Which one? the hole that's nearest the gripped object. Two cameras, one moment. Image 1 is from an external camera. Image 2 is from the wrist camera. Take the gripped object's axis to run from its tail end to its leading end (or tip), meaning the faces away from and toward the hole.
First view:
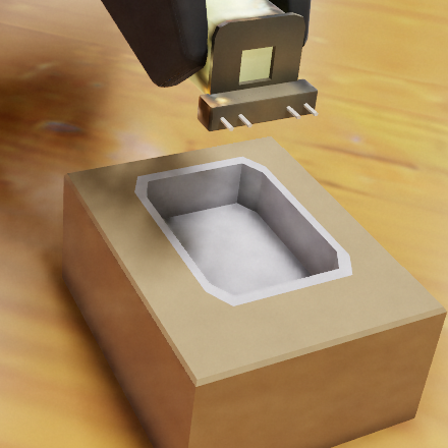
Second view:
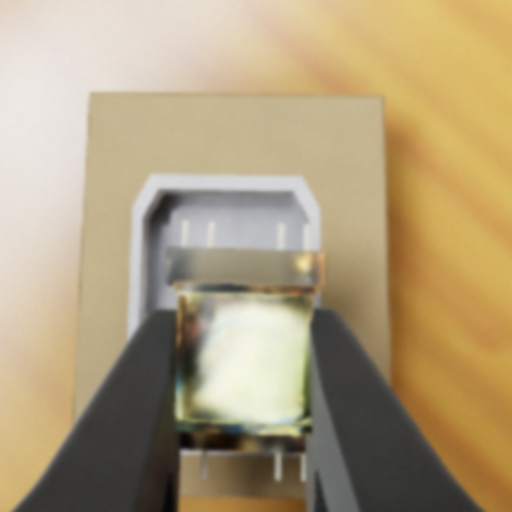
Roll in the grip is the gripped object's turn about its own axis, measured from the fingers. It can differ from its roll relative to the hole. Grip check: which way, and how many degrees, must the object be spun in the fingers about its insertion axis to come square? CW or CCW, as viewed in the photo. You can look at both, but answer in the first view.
CCW 2°
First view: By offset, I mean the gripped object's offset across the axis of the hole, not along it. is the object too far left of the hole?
yes
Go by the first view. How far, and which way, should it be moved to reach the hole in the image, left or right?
3.8 mm right
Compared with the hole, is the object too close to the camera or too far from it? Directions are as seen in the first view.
Too far
